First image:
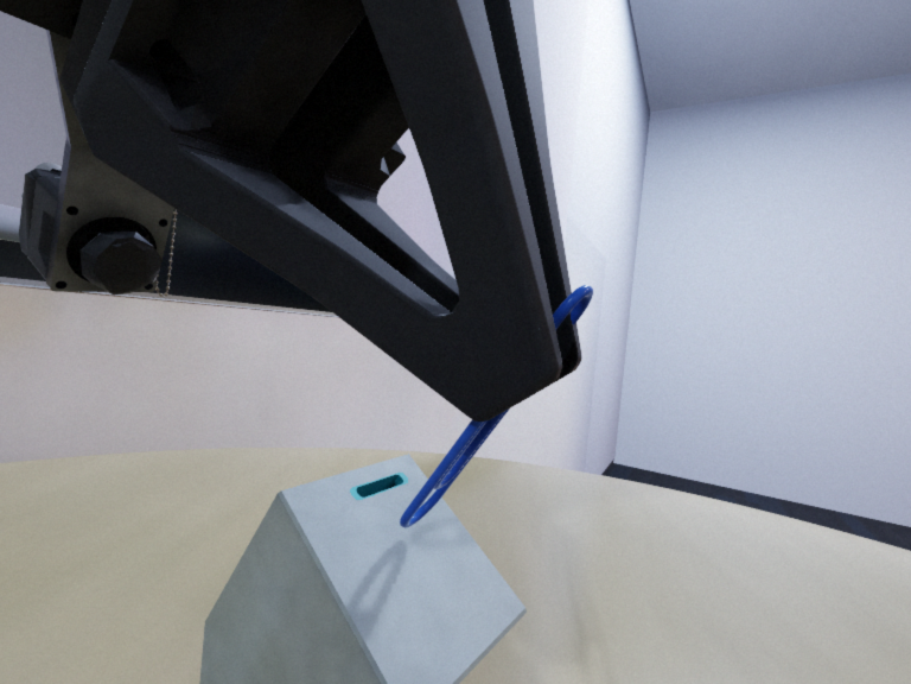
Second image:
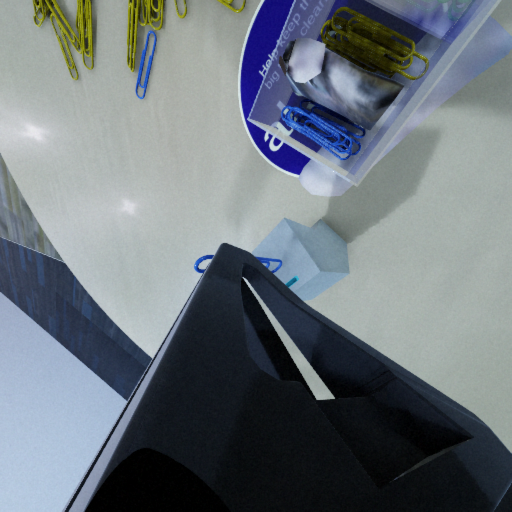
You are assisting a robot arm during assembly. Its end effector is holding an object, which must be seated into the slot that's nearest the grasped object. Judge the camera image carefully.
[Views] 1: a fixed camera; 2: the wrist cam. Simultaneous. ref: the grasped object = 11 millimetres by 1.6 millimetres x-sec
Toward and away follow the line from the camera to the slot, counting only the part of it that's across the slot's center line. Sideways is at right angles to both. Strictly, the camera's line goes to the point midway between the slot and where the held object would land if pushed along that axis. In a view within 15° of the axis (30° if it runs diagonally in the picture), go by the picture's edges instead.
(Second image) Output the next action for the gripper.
Twist the object 7.4 degrees clockwise, as seen from its tail end. Shift the object 9.1 mm toward the bottom of the picture and 4.3 mm to the near side. Then push it straight in.
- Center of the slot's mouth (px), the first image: (381, 485)
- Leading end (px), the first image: (410, 522)
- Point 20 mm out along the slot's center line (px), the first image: (432, 410)
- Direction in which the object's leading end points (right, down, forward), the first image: [-0.51, 0.78, 0.36]
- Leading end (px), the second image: (279, 267)
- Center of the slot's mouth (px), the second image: (288, 284)
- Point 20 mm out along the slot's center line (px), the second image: (264, 285)
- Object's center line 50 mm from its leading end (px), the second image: (197, 262)
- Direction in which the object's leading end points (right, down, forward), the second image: [0.68, 0.08, 0.73]
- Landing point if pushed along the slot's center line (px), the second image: (282, 267)
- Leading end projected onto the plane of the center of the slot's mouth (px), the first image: (403, 531)
